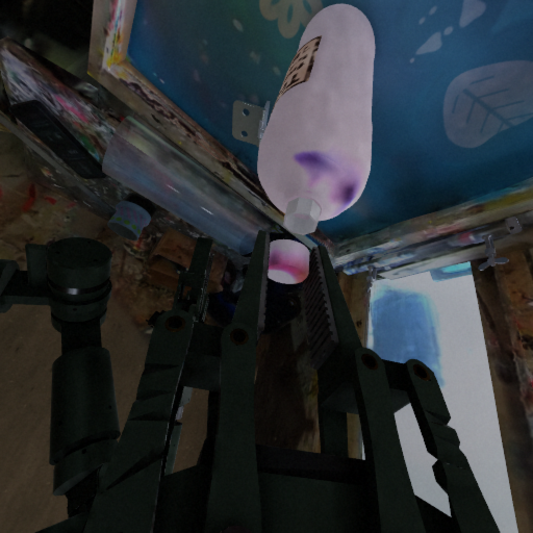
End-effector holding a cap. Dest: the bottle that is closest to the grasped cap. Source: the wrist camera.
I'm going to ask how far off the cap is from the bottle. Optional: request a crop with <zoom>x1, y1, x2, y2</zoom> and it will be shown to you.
<zoom>240, 200, 350, 310</zoom>
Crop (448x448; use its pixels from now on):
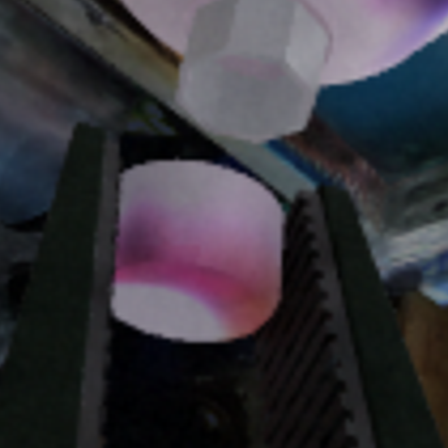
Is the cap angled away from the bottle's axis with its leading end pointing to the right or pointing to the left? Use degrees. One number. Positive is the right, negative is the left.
-6
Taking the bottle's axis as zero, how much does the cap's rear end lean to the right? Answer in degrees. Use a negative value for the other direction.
6
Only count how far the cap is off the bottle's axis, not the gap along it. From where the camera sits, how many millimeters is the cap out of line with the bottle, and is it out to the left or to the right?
3.4 mm, to the left
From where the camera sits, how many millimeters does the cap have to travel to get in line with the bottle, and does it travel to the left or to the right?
3.4 mm, to the right
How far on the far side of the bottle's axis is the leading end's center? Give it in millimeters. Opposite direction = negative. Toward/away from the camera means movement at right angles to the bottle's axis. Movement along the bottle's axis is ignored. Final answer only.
5.7
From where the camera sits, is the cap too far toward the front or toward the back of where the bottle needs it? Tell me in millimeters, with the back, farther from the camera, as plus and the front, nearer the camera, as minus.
+5.7 mm
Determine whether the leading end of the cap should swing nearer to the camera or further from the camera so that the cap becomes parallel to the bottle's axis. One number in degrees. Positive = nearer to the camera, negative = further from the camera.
1
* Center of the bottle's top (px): (243, 98)
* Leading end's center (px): (193, 213)
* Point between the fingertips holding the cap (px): (190, 231)
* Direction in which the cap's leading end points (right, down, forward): [0.14, -0.86, 0.49]
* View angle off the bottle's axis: 51°
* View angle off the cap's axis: 57°
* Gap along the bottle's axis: 19.2 mm
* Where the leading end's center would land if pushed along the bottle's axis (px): (217, 115)
